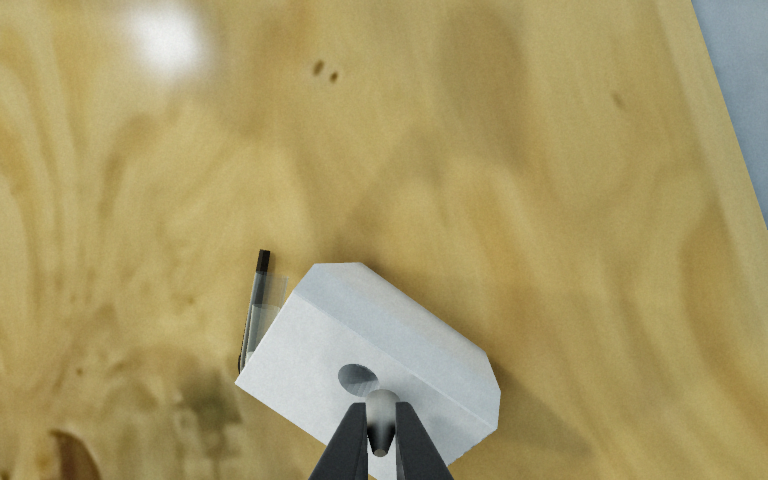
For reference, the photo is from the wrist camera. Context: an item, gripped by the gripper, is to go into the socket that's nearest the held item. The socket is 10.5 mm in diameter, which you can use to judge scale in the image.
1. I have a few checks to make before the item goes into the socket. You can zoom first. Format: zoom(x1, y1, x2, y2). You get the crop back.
zoom(290, 310, 460, 480)
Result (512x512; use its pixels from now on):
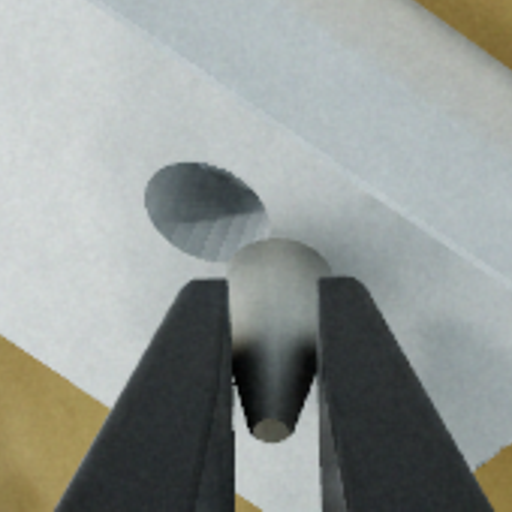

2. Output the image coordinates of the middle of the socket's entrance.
(206,213)

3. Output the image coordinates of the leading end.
(278,281)

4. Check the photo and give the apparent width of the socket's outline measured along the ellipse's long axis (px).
134 px

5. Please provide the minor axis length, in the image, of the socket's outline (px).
92 px

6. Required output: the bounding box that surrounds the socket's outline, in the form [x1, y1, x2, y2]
[144, 161, 269, 263]

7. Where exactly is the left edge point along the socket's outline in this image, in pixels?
(145,186)

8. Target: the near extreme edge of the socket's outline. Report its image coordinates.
(223,169)

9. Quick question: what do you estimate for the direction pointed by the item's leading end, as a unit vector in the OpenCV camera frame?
[0.03, -0.41, 0.91]

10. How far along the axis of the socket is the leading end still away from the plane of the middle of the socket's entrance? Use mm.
1.2 mm

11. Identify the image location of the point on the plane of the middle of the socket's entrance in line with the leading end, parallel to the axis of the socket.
(282,270)

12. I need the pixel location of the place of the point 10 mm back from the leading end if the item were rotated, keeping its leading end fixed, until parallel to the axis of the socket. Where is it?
(239,383)

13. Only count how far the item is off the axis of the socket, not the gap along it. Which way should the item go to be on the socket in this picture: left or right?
left

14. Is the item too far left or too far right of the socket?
right

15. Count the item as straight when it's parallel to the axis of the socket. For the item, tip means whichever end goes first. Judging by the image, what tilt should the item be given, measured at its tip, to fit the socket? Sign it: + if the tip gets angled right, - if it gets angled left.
12.4°

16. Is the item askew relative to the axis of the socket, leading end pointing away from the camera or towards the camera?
away

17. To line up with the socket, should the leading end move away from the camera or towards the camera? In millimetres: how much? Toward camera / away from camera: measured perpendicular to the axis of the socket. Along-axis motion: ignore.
towards, 2.4 mm

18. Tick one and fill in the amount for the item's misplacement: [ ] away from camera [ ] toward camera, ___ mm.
Away from camera, 2.4 mm
